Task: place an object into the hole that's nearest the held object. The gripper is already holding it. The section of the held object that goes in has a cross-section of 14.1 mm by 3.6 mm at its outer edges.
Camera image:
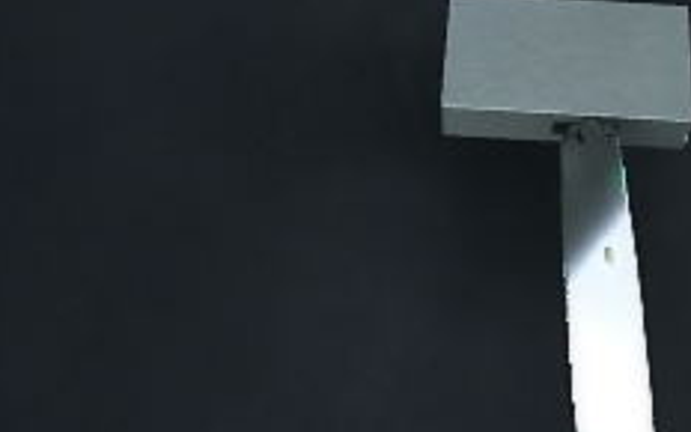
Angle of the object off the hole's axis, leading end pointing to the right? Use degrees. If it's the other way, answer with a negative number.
-5
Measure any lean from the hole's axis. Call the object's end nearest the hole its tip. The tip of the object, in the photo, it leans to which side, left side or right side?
left
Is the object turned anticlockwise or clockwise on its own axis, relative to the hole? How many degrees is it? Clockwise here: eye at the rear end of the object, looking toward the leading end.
Anticlockwise, 12 degrees
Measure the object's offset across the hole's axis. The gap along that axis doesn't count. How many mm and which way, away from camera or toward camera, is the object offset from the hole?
4 mm toward the camera.
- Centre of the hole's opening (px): (585, 129)
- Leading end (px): (588, 125)
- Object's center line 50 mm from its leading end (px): (607, 330)
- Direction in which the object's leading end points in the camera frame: [-0.04, -0.90, 0.43]
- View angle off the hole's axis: 54 degrees
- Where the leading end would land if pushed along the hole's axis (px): (588, 117)
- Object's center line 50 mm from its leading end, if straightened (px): (587, 333)
